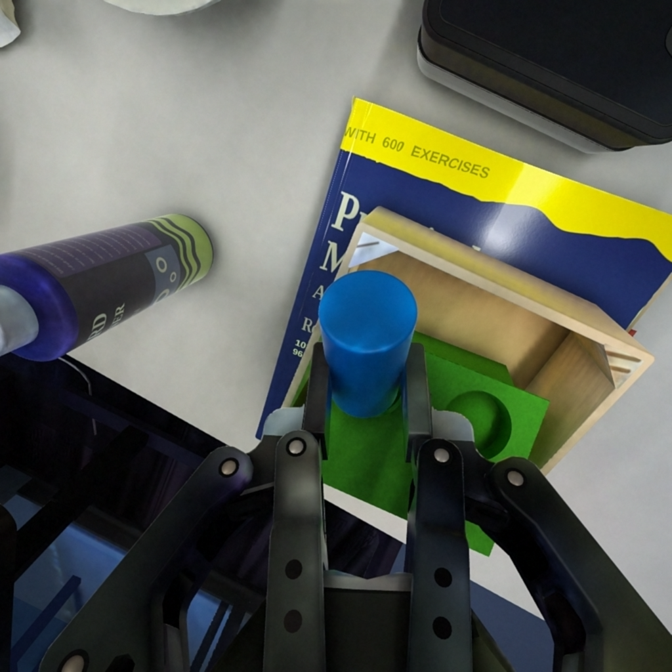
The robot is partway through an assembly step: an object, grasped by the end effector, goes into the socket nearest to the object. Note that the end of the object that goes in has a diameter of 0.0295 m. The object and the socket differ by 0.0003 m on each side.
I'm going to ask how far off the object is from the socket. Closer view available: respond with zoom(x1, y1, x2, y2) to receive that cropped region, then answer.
zoom(180, 270, 500, 590)
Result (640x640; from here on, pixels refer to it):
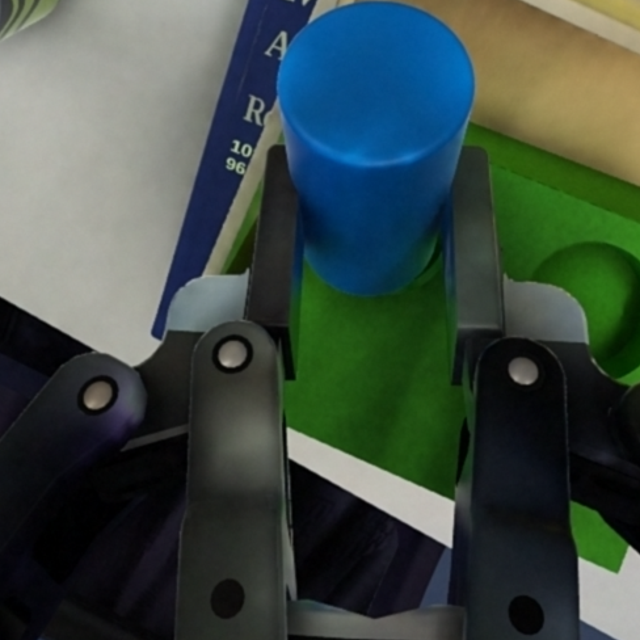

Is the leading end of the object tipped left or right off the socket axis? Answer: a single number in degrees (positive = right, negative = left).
-1

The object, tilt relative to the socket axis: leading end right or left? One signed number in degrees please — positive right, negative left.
-1

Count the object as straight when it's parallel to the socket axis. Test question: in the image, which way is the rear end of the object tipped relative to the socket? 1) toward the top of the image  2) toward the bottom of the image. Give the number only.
1

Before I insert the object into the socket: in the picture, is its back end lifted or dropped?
Lifted

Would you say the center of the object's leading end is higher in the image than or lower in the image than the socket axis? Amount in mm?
0.5 mm lower

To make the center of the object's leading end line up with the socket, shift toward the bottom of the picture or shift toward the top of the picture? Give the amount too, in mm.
0.5 mm up

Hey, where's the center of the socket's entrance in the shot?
(386,226)

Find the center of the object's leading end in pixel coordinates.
(367,230)

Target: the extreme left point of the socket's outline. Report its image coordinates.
(318,226)

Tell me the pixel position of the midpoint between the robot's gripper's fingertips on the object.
(374,178)

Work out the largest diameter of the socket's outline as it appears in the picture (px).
137

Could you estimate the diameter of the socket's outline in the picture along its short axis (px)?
134

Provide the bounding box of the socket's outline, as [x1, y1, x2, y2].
[319, 158, 454, 295]

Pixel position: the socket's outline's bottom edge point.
(386,295)

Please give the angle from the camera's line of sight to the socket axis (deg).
4

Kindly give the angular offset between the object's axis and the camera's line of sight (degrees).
22

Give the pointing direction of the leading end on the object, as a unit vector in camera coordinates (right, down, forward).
[0.05, 0.49, 0.87]

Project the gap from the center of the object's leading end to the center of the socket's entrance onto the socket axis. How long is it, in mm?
Can't tell exactly when looking along the axis: about 0 to 14 mm. A side view would help.

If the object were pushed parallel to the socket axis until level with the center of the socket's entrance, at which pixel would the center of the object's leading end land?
(367,228)

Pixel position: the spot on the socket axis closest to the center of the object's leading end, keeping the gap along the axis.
(386,228)
